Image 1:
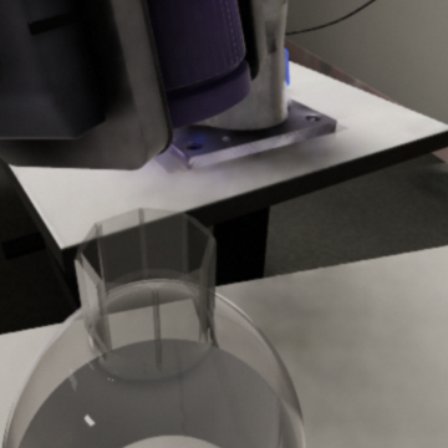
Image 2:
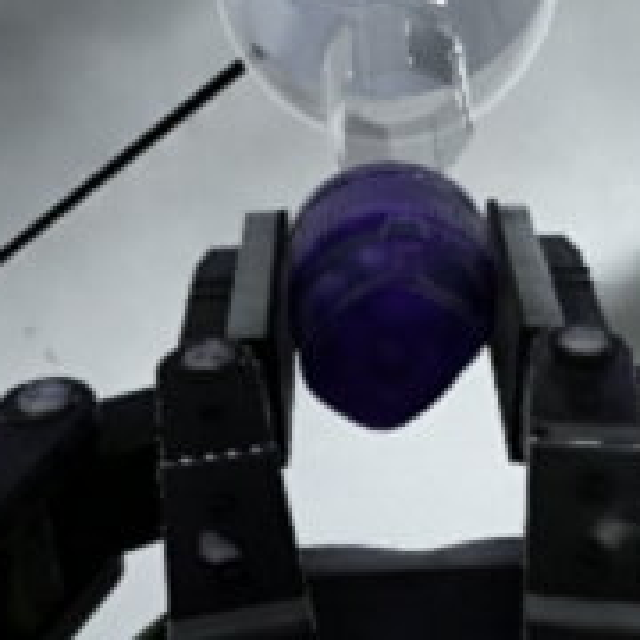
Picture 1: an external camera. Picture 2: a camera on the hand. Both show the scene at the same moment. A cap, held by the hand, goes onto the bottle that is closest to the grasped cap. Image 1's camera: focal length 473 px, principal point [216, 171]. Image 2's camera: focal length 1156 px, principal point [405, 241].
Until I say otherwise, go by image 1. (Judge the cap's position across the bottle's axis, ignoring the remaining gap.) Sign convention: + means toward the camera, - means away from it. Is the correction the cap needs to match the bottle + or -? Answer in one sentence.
The correction is -.
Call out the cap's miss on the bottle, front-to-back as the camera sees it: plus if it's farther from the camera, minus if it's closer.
-4 mm
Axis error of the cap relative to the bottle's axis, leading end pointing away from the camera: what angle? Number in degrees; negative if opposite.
-6
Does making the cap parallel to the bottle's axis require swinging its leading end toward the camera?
no
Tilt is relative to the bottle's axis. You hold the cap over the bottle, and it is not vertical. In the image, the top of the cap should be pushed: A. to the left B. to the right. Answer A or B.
B
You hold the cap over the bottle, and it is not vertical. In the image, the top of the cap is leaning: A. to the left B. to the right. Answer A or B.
A
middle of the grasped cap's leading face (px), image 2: [388, 254]
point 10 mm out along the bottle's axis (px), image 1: [143, 200]
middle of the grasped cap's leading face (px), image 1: [146, 104]
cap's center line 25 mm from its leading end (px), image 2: [393, 344]
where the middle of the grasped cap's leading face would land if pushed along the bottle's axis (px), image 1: [154, 258]
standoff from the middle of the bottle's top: 30 mm
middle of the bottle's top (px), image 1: [146, 245]
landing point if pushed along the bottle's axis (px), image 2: [382, 144]
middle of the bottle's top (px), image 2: [397, 128]
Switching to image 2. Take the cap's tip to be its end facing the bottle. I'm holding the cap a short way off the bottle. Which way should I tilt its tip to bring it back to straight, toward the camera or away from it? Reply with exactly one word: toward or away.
toward
